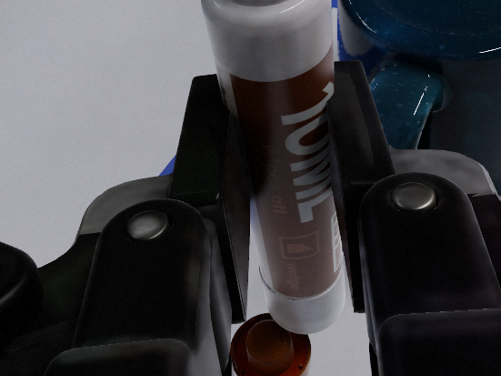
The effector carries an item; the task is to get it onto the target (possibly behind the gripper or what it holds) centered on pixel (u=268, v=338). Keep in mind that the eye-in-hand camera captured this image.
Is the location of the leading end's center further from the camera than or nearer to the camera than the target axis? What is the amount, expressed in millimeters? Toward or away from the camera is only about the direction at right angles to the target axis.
6.6 mm further

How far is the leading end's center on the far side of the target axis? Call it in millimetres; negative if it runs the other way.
6.6

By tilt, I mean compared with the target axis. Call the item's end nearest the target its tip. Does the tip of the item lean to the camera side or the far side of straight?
It leans to the far side, by 4°.

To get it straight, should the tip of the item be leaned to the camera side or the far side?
Lean it 4° to the camera side.

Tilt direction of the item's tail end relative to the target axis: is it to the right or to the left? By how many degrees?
1° left

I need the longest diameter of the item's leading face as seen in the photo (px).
79

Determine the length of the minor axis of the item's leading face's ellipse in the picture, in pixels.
73

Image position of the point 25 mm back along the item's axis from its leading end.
(298, 240)

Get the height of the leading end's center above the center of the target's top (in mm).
3.8

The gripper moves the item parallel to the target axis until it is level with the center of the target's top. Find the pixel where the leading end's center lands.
(306, 305)

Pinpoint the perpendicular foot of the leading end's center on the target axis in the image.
(266, 329)
